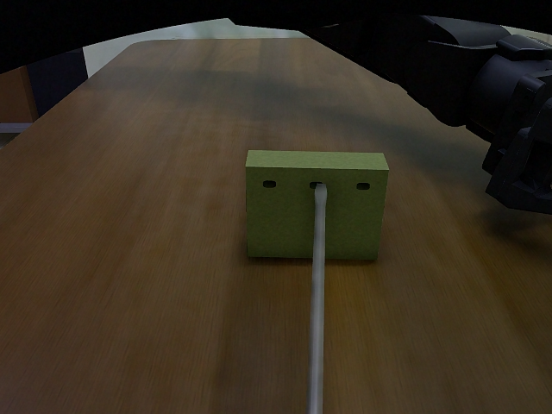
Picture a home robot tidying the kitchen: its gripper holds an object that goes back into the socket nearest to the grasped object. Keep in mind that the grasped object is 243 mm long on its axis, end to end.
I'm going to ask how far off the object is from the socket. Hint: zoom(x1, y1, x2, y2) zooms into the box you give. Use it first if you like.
zoom(270, 120, 370, 220)
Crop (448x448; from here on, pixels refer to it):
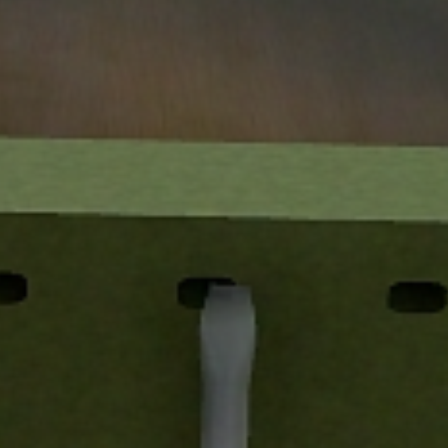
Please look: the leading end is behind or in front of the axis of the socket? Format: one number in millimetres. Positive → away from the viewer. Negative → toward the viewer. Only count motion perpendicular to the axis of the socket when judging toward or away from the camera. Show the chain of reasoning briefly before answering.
Leading end at [229, 287], socket at [207, 292]
Gap along the axis ≈ 4.6 mm
Pushed straight in, it lands at [227, 270]
Its miss has a component of 20.6 px toward the viewer
Scale that way ≈ 7.58 px/mm
Offset = 20.6 / 7.58 = 2.7 mm
Answer: -2.7
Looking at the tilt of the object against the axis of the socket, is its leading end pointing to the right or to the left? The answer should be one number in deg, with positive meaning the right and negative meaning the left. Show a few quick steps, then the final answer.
Leading end at [229, 287]
30 mm back along its center line: [224, 418]
If it were straight, that would be at [242, 415]
The difference has a component of 18.6 px to the left
At about 9.58 px/mm, that's 18.6 / 9.58 = 1.9 mm
Its tail end leans asin(1.9 / 30) = 4° that way, so its leading end points to the right
Answer: 4
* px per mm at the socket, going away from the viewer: 7.5
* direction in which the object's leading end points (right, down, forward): [0.09, -0.49, 0.86]
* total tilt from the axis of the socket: 4 degrees
